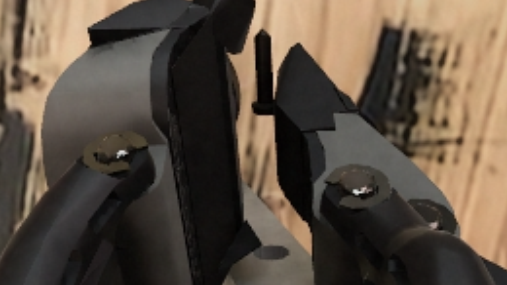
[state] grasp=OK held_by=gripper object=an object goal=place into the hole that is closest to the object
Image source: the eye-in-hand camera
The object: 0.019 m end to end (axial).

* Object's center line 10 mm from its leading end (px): [264, 68]
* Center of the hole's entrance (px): [271, 252]
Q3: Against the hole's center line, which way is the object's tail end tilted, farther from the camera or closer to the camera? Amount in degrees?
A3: 9 deg closer
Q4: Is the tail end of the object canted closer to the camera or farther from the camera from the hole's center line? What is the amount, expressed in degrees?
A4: 9 deg closer
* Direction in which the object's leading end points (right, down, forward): [0.07, 0.97, 0.24]
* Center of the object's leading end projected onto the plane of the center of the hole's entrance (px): [274, 252]
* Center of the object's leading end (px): [266, 112]
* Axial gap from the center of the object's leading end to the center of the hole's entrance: 32 mm
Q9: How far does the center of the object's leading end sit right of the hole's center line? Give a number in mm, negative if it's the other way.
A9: 1
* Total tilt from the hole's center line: 9 deg
